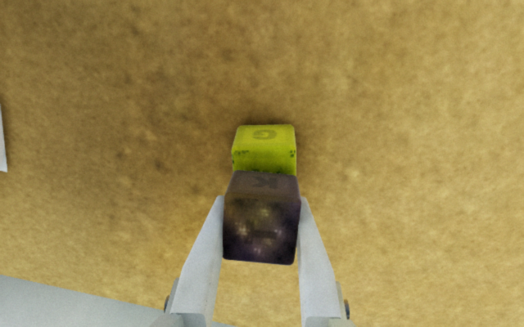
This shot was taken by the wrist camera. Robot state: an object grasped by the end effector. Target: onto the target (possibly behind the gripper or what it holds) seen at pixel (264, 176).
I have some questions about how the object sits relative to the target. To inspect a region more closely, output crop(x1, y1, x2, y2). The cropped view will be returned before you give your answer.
crop(150, 127, 350, 327)
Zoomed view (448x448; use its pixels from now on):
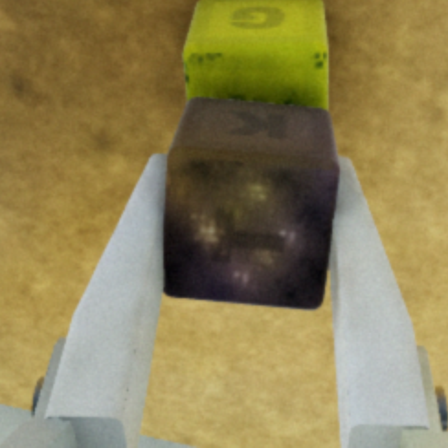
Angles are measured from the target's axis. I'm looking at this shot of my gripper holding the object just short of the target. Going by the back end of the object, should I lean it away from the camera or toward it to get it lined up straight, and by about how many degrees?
Away from the camera, 10.4°
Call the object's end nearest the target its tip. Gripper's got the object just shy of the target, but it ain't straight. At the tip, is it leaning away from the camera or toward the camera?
Away
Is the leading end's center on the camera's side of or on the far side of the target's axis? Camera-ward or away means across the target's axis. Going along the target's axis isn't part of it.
far side
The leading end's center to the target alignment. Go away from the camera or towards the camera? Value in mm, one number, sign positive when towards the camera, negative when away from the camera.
13
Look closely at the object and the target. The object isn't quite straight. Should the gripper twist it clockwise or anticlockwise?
anticlockwise
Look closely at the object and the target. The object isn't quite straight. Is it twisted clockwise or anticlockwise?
clockwise
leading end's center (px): (253, 165)
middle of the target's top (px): (257, 111)
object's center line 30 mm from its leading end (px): (248, 221)
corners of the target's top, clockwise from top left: (183, 51), (326, 48), (325, 167), (194, 168)
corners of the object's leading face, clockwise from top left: (188, 93), (330, 106), (315, 232), (181, 220)
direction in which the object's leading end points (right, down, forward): [0.04, -0.31, 0.95]
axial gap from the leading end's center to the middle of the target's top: 5 mm
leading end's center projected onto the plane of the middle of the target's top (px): (254, 153)
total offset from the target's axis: 13 mm
